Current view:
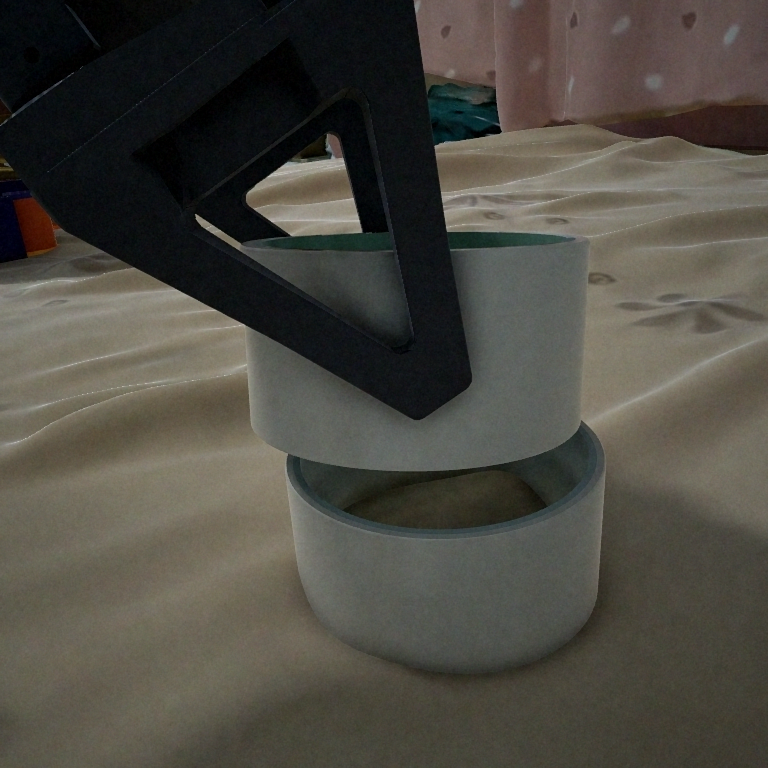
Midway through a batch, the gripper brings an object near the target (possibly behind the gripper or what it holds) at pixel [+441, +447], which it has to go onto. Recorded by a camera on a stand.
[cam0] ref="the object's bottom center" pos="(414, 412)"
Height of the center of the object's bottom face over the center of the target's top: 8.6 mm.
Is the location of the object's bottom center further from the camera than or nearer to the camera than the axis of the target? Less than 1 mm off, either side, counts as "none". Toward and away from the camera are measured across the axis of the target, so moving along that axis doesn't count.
Further

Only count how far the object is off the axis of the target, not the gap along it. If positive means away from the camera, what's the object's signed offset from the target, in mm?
+4.0 mm

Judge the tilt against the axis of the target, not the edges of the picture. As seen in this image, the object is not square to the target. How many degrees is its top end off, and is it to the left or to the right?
2 degrees, to the right

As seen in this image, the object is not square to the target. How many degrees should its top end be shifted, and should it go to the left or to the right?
2 degrees, to the left

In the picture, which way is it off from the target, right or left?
left

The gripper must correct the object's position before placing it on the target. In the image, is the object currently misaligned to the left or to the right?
To the left

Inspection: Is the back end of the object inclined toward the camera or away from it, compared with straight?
The back end is inclined 9° away from the camera.
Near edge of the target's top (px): (449, 541)
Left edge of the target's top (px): (285, 452)
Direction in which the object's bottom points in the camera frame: [0.02, 0.97, 0.25]
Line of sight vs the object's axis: 73°
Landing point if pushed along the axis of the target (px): (415, 441)
